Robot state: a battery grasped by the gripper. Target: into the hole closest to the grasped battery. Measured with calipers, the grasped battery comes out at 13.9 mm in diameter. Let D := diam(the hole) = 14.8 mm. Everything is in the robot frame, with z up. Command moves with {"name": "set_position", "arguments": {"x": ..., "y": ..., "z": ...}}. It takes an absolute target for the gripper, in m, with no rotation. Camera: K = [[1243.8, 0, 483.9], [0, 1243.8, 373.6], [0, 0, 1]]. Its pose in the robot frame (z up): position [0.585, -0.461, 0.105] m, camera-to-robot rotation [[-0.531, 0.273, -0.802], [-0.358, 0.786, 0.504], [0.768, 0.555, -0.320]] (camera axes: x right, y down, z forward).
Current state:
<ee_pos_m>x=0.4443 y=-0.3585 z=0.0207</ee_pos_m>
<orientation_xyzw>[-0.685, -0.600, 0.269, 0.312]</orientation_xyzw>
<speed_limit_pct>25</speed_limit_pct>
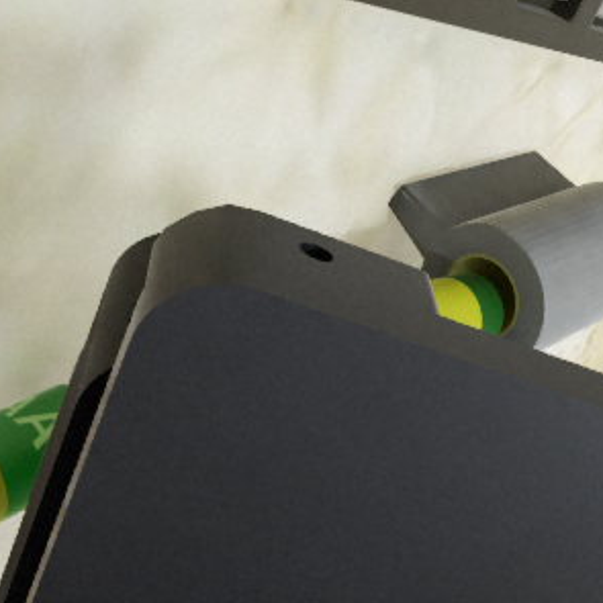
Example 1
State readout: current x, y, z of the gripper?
x=0.4443 y=-0.3585 z=0.0207
